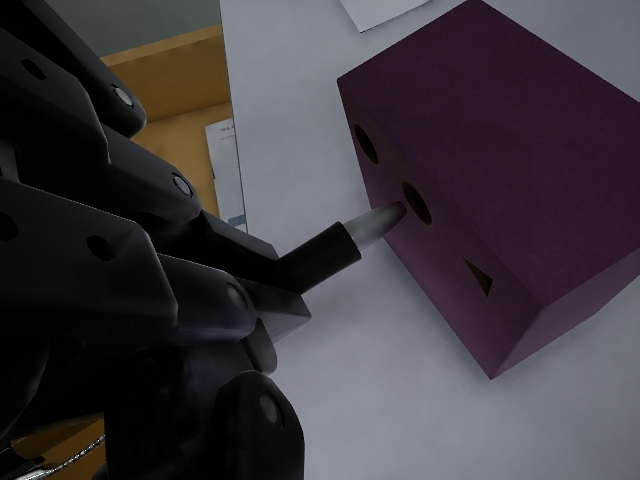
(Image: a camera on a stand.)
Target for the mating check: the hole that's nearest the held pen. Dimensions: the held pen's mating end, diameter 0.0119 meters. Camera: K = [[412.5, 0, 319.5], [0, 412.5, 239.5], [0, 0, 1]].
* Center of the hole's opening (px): (416, 203)
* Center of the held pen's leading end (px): (403, 206)
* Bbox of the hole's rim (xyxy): [401, 181, 431, 224]
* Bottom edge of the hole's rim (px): (430, 224)
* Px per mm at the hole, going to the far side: 1.0
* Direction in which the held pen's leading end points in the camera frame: [0.85, -0.52, 0.04]
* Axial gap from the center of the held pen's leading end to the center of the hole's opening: 0.4 cm
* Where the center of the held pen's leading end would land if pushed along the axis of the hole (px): (417, 198)
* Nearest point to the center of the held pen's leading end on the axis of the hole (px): (403, 211)
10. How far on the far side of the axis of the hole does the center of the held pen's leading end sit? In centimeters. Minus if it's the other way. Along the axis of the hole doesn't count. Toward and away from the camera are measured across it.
-0.4
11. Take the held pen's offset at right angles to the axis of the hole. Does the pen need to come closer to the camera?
No.
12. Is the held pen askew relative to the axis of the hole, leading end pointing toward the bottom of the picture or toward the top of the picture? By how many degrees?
0 degrees
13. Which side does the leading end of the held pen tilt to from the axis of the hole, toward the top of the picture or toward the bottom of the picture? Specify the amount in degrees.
0 degrees
